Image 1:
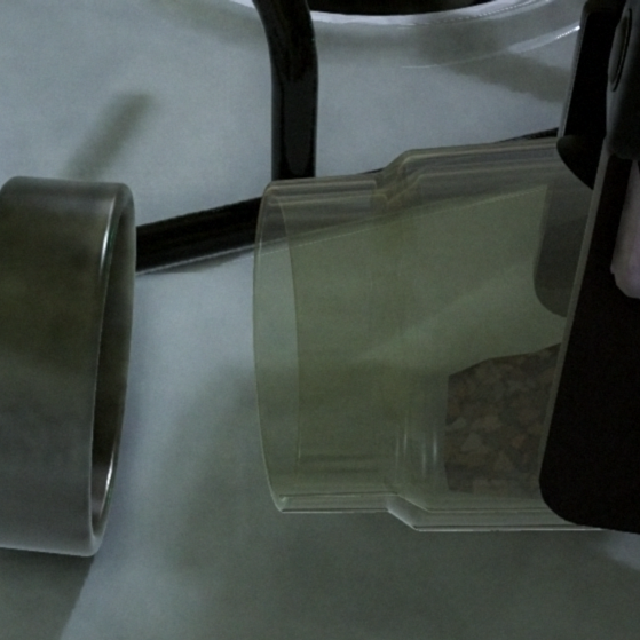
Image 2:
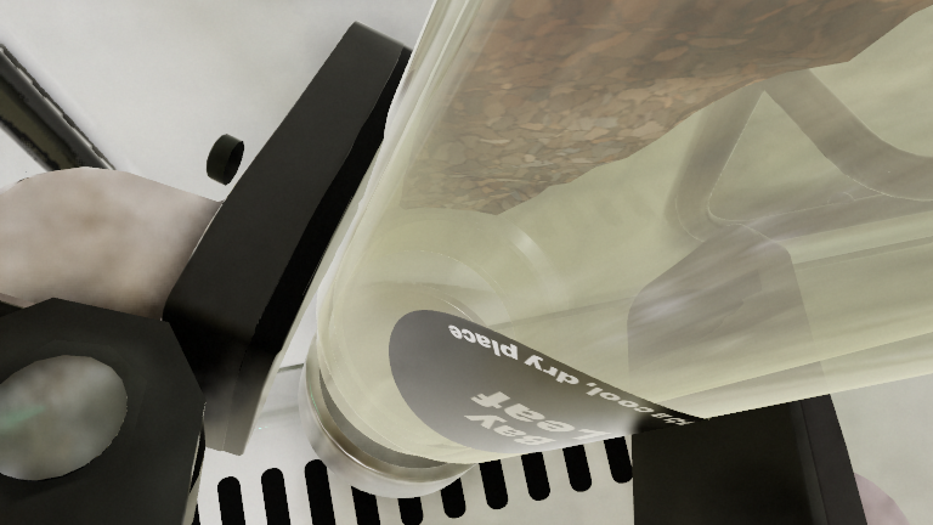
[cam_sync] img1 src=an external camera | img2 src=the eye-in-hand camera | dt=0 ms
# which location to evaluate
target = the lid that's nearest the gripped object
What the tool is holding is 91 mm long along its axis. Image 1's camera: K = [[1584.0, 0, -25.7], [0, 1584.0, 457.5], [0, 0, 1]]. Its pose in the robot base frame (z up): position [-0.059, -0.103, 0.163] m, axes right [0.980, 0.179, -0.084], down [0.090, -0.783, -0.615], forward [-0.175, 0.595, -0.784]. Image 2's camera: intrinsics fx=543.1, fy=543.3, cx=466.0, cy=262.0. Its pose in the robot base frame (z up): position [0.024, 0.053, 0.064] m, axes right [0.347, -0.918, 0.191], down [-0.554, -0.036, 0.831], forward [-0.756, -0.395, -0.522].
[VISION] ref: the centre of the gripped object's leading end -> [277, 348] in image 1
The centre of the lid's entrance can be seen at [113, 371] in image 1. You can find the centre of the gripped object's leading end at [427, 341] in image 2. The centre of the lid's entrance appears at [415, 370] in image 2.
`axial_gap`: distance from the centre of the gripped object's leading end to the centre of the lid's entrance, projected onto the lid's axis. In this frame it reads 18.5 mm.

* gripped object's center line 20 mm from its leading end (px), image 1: [459, 339]
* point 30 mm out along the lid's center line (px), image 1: [376, 394]
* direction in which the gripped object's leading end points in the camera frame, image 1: [-0.95, 0.03, 0.32]
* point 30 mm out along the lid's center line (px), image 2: [466, 295]
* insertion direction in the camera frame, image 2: [-0.35, 0.56, 0.75]
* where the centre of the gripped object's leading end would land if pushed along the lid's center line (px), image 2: [400, 383]
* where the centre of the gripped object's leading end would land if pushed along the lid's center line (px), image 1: [117, 335]

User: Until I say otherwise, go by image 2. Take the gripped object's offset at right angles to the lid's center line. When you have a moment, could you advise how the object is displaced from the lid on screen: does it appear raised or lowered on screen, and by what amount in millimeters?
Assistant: Lowered, 3.2 mm

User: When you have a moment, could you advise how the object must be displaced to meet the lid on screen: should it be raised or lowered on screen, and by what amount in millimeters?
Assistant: Raised, 3.2 mm

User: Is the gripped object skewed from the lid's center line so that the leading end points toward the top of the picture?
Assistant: yes

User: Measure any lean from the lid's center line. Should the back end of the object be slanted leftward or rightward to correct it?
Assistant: It should be slanted leftward.

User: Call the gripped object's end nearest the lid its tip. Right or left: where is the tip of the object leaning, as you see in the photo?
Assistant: left

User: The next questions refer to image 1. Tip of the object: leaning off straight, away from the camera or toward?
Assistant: Away

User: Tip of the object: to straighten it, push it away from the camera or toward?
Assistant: Toward
